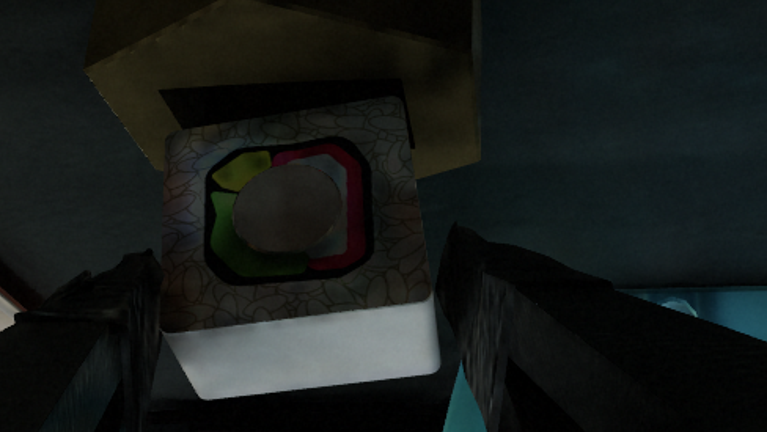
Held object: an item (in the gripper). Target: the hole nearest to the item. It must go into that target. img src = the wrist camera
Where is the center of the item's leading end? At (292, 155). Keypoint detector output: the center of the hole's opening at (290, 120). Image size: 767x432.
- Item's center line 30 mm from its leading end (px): (303, 316)
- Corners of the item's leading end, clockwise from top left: (164, 132), (401, 93), (412, 178), (198, 209)
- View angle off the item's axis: 51°
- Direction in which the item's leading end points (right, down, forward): [-0.02, -0.81, 0.59]
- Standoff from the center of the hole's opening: 6.4 mm
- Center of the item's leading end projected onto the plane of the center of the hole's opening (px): (295, 121)

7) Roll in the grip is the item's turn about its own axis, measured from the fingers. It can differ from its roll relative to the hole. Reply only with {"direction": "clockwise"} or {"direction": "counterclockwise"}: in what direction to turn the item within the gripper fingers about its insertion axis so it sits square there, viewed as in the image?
{"direction": "clockwise"}

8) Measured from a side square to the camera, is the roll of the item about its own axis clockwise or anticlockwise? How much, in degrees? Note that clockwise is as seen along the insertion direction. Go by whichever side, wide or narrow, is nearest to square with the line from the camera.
Anticlockwise, 7°

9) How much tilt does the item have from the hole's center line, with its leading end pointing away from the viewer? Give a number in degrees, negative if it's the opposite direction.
+13

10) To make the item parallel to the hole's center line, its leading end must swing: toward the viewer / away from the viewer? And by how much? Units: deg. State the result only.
Toward, 13°

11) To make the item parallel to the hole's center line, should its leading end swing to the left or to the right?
Right

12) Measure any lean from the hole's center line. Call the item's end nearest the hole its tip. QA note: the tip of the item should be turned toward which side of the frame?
Right
